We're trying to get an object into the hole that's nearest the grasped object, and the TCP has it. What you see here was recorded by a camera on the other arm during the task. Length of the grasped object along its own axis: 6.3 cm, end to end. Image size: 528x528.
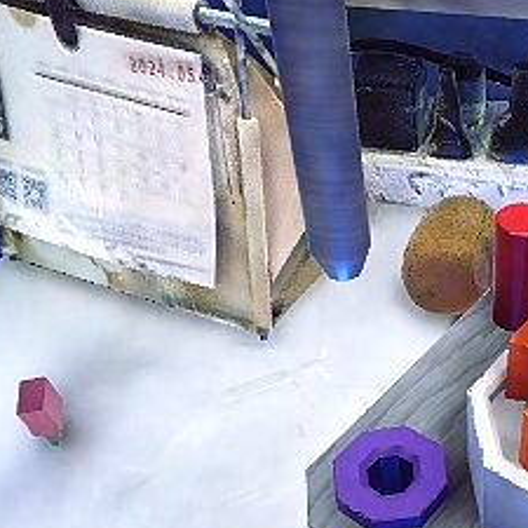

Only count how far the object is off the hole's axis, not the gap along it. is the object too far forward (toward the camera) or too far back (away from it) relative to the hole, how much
too far back, 2.2 mm
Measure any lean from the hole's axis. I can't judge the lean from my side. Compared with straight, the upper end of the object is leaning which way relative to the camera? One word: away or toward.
away
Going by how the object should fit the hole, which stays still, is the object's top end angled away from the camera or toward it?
The top end is angled 14 degrees away from the camera.
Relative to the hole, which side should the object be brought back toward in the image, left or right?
Right
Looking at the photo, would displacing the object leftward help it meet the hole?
No
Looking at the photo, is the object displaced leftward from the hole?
Yes
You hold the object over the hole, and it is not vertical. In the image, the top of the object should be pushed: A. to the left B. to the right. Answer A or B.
A
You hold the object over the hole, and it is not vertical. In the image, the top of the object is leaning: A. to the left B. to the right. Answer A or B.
B
